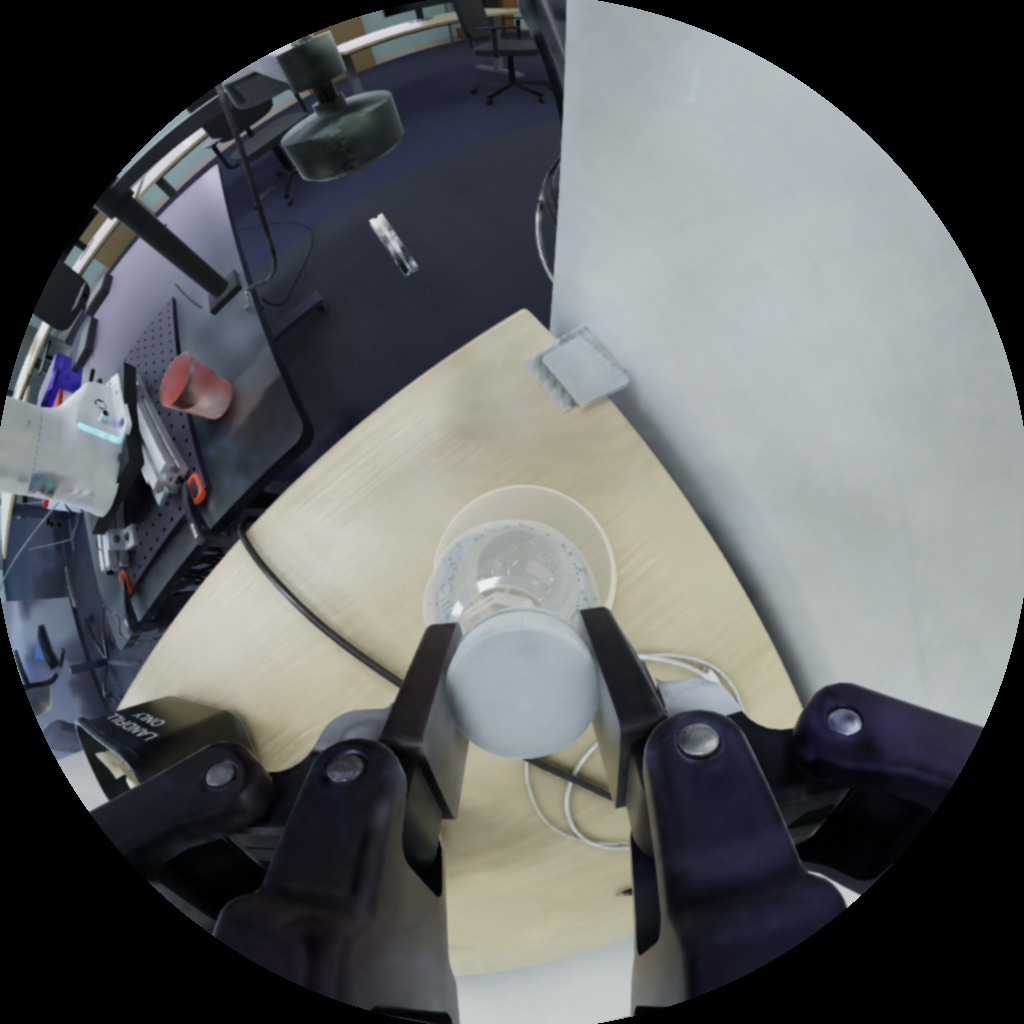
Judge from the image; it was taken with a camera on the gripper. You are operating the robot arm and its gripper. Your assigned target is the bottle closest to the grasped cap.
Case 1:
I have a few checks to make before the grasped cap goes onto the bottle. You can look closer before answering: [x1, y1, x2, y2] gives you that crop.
[360, 510, 620, 770]
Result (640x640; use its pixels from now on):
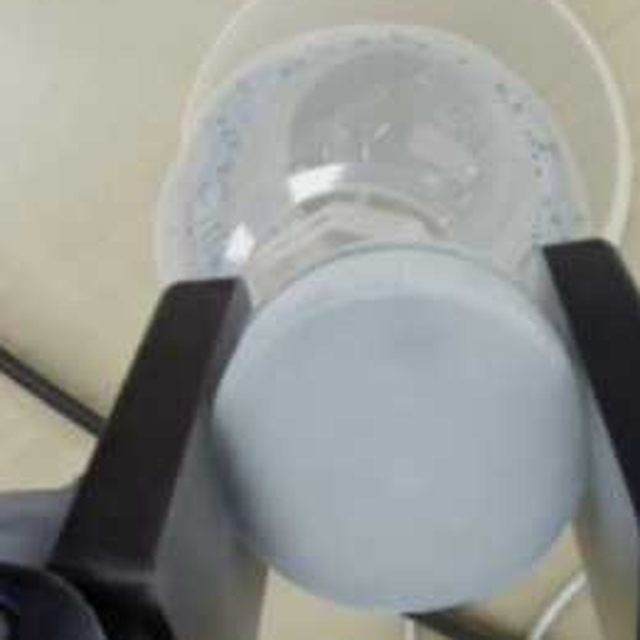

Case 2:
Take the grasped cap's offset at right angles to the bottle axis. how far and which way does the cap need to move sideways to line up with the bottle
5.4 mm left

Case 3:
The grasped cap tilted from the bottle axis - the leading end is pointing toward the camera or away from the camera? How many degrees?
0°

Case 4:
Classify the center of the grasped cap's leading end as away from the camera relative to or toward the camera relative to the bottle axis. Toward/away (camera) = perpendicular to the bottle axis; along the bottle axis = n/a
away

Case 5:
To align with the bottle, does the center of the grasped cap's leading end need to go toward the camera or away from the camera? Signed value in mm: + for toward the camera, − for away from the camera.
+1.6

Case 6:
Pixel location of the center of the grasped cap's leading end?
(401, 403)

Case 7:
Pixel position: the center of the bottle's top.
(350, 329)

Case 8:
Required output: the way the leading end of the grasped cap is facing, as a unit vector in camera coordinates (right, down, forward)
[0.04, 0.08, 1.00]

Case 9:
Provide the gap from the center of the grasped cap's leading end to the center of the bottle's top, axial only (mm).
13.6 mm

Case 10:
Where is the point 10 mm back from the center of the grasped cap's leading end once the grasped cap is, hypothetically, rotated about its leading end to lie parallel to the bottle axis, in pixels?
(398, 452)

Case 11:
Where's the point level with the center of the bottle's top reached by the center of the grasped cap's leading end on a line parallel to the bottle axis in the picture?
(403, 352)
